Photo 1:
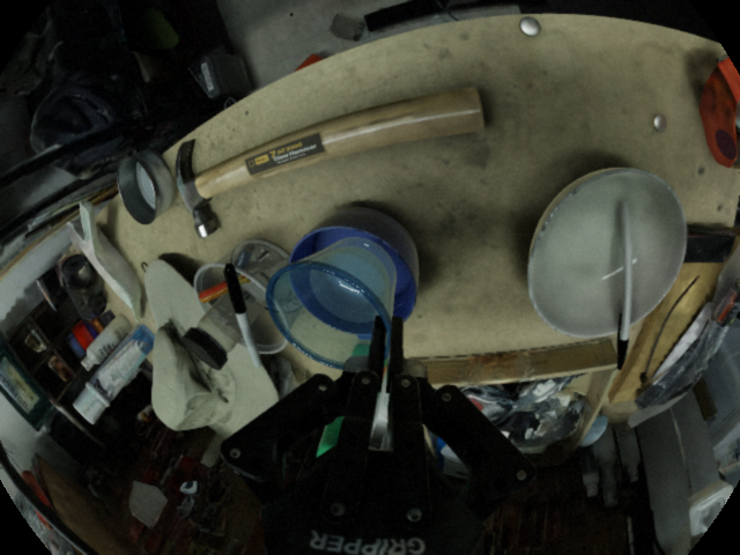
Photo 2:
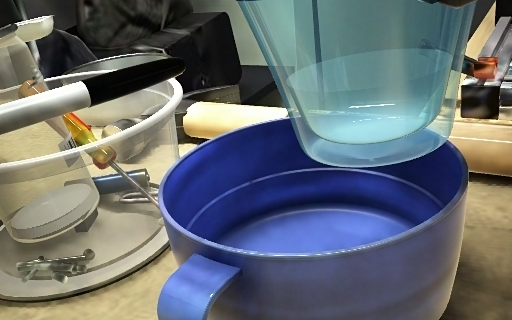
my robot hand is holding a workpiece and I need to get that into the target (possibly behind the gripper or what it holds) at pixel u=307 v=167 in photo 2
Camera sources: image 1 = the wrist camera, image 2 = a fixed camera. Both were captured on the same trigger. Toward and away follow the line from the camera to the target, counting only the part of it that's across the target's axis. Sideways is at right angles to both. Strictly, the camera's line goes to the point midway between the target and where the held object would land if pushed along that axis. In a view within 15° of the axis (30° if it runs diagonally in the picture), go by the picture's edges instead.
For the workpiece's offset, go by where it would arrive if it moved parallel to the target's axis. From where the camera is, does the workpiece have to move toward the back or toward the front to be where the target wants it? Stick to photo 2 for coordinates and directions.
front
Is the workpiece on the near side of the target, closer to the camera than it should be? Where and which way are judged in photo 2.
No
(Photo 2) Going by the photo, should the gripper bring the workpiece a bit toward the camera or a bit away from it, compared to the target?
A bit toward the camera, 10 mm.
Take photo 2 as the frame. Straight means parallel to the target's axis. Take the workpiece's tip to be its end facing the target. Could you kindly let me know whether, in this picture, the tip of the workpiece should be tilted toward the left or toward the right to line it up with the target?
The tip should be tilted toward the left.
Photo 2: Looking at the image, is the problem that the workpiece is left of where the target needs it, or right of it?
It's right of it.
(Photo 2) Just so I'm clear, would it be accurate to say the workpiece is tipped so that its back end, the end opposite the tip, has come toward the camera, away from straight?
No
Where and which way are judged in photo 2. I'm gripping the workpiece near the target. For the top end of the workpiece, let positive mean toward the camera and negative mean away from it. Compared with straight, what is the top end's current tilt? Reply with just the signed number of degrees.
-4.1
